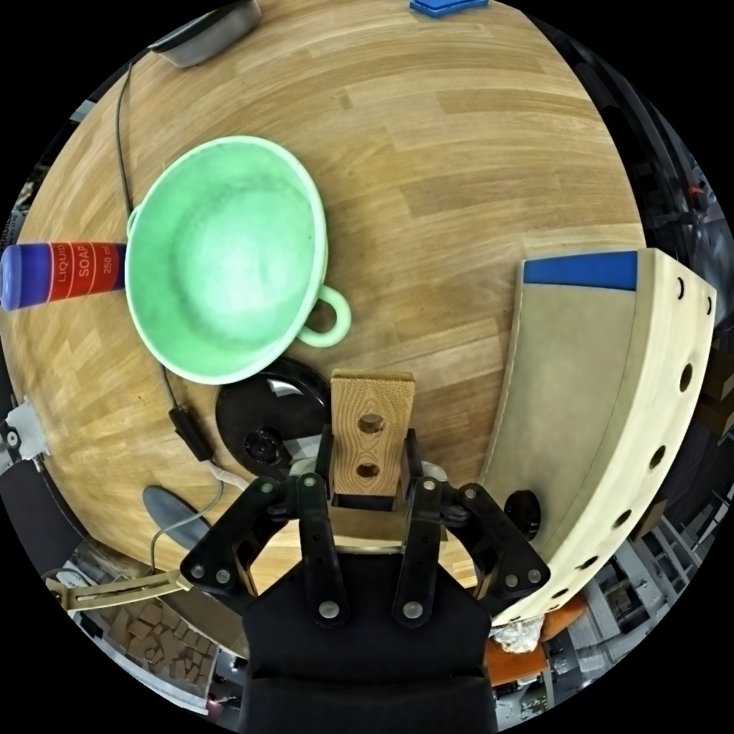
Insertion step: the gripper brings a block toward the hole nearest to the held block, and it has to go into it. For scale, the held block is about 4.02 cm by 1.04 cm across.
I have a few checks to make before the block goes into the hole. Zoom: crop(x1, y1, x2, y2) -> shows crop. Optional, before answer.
crop(260, 340, 520, 600)
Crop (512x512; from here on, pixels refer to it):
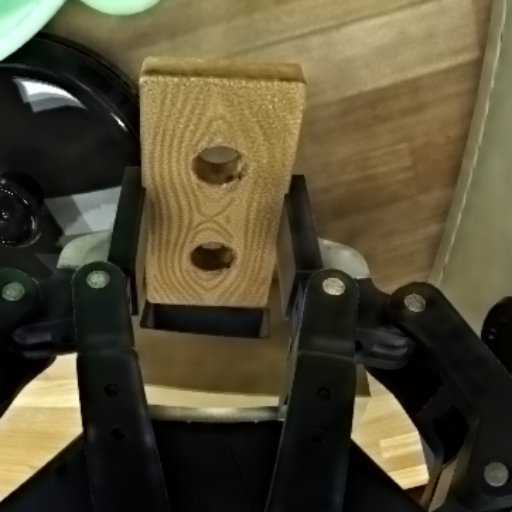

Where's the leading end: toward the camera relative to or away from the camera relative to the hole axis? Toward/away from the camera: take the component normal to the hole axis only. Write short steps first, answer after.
Leading end at (207, 295), hole at (206, 318)
Gap along the axis ≈ 30.4 mm
Pushed straight in, it lands at (203, 350)
Its miss has a component of 31.7 px toward the camera
Scale that way ≈ 1.81 px/mm
Offset = 31.7 / 1.81 = 17.5 mm
=> toward

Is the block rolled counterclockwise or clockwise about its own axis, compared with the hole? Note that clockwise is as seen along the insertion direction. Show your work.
Across its leading end, its midline runs from (148, 292) to (265, 296)
Matched to the hole, that would run from (149, 288) to (265, 299)
So it's rolled about 5° counterclockwise
=> counterclockwise

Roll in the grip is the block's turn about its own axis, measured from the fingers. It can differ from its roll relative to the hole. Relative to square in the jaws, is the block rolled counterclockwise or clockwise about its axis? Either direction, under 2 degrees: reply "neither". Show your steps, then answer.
Across its leading end, its midline runs from (148, 292) to (265, 296)
Square in the fingers, that would run from (148, 292) to (265, 296)
So it's rolled about 0°
=> neither

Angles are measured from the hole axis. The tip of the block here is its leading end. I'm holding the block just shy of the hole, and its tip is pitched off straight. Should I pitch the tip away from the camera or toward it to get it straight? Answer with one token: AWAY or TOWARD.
TOWARD

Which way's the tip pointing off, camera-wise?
Away from the camera.

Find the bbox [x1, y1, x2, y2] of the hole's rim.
[146, 299, 263, 337]

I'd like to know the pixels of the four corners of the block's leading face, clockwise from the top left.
(149, 280), (264, 284), (266, 307), (147, 303)

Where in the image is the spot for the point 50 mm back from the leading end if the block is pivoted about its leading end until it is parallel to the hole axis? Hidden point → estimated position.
(214, 172)
